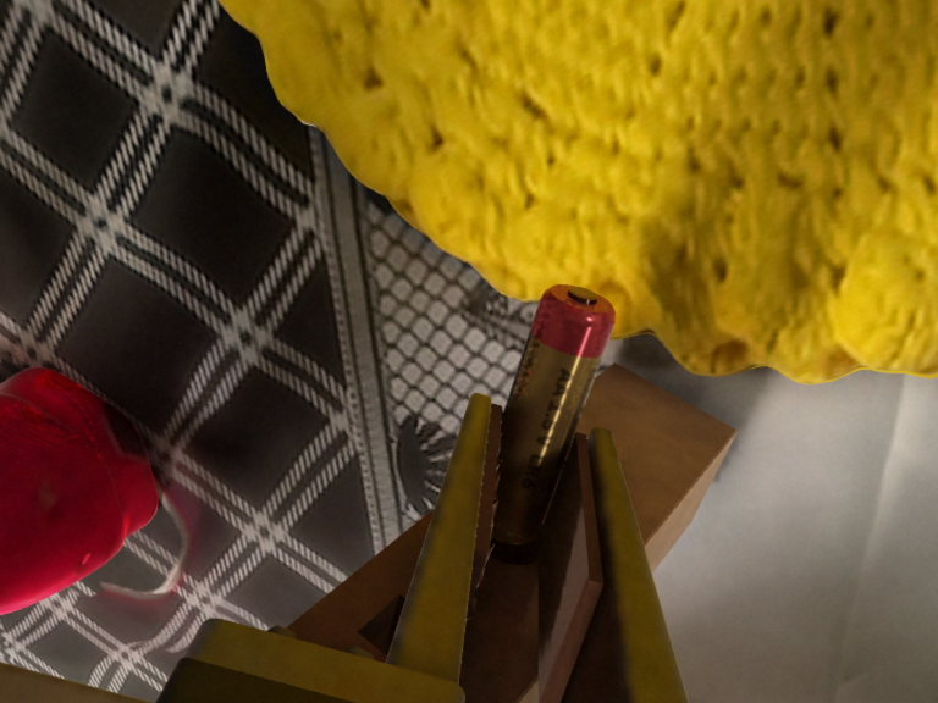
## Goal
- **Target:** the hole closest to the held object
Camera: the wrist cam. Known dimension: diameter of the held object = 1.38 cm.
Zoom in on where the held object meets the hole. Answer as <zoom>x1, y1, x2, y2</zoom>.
<zoom>310, 250, 730, 670</zoom>
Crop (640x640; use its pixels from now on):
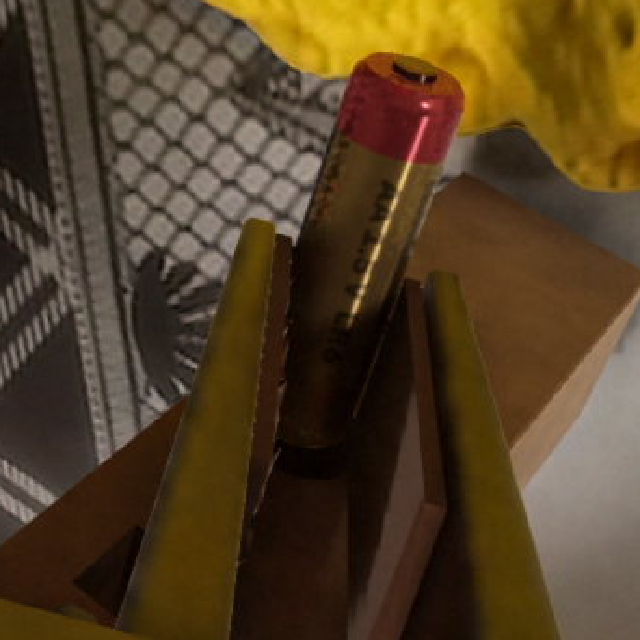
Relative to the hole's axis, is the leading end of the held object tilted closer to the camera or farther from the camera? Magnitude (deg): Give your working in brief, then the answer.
If it were straight, the held object would be seen about 48° from end-on
It's seen about 57° from end-on
Its back end leans 57 - 48 = 9° farther from the camera, so its leading end points closer to the camera
Answer: 9 degrees closer
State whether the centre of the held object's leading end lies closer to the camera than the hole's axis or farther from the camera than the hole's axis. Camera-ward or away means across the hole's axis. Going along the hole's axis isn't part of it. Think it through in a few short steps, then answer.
Leading end at (295, 417), hole at (303, 431)
Gap along the axis ≈ 4.4 mm
Pushed straight in, it lands at (287, 441)
Its miss has a component of 14.8 px closer to the camera
Scale that way ≈ 5.25 px/mm
Offset = 14.8 / 5.25 = 2.8 mm
Answer: Closer
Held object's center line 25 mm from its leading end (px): (352, 252)
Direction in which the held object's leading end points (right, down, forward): [-0.26, 0.88, 0.40]
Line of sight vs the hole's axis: 48 degrees
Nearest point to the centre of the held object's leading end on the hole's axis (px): (312, 408)
